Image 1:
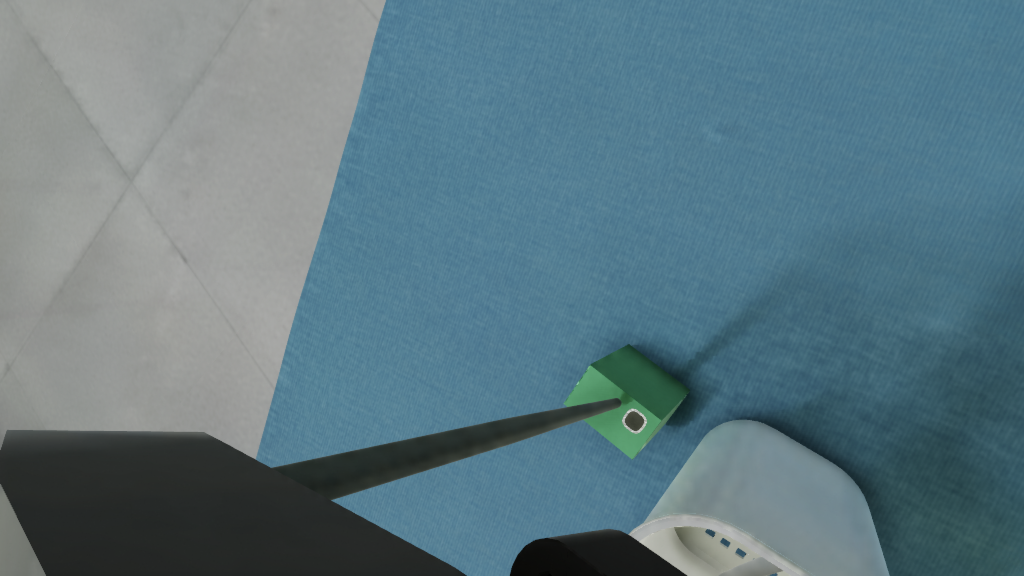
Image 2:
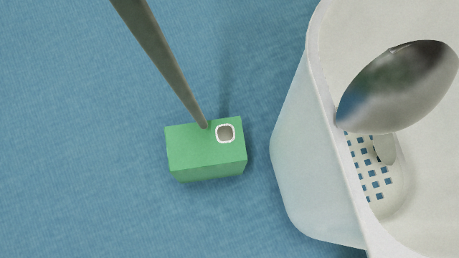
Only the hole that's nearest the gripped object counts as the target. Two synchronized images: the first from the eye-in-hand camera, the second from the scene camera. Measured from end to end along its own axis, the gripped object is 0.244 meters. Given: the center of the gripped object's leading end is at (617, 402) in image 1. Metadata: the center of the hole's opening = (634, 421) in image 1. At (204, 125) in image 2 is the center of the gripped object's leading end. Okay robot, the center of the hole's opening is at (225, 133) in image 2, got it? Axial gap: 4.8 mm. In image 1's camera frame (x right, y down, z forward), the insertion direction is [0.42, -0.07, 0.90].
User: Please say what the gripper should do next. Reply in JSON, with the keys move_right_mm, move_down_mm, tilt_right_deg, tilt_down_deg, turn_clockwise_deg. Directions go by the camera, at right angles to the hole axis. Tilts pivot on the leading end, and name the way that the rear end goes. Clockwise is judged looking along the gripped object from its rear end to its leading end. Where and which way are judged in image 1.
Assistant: {"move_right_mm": 4.8, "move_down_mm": 7.1, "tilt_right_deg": 3, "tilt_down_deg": 7, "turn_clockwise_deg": 0}
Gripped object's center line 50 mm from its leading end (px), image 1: (558, 418)
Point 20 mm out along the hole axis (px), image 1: (618, 436)
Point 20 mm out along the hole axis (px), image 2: (225, 122)
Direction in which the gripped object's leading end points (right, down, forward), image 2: [0.11, 0.26, 0.96]
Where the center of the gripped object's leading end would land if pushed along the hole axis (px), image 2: (204, 128)
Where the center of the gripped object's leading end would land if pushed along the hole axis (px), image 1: (621, 399)
